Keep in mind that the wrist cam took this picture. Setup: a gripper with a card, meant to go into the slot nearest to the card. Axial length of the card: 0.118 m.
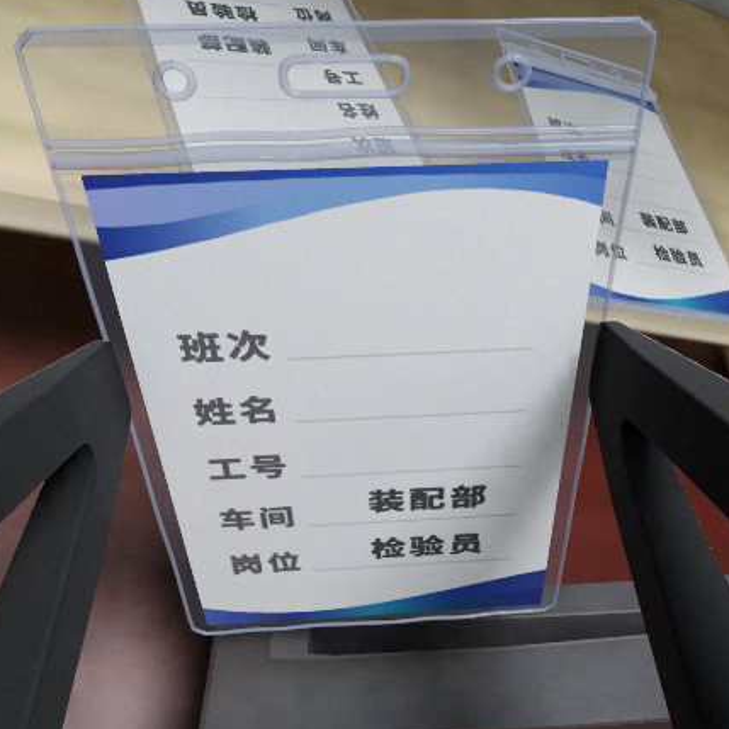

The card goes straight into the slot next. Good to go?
Not yet. Shift the card 22.9 mm right and 5.8 mm to the far side. Then guide it straight in.
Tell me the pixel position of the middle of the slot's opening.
(489, 633)
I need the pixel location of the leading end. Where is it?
(376, 623)
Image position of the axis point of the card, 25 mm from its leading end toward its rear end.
(371, 544)
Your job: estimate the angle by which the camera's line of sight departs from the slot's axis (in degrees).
29
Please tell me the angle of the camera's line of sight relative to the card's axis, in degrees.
30
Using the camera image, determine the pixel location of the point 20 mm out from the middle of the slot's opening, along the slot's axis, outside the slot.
(495, 578)
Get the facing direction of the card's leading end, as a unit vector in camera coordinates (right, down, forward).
[0.00, 0.83, 0.56]
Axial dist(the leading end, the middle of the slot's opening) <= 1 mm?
No
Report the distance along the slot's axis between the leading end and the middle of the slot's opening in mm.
12.3 mm
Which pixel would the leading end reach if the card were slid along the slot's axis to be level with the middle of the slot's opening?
(378, 655)
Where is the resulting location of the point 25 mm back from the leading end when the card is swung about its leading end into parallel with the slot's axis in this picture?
(372, 546)
